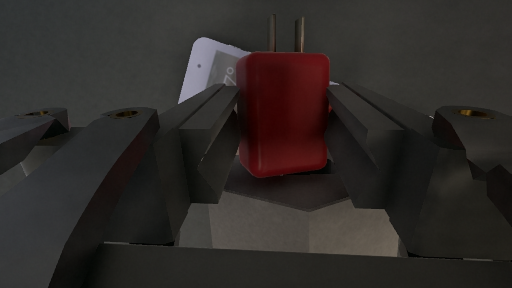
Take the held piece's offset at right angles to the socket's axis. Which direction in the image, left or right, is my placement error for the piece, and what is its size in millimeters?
Left, 6.9 mm

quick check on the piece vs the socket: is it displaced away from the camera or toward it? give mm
toward the camera, 13.7 mm

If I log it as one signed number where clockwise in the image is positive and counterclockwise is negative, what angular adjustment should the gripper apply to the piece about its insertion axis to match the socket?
22°

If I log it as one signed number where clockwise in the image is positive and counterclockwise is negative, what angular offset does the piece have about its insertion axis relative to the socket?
-22°

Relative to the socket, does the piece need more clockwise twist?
Yes.

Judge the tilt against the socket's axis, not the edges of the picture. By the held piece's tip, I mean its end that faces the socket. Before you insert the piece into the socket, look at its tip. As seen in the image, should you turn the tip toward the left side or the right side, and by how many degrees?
The right side, 2 degrees

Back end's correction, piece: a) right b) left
b

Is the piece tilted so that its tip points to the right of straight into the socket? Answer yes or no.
no
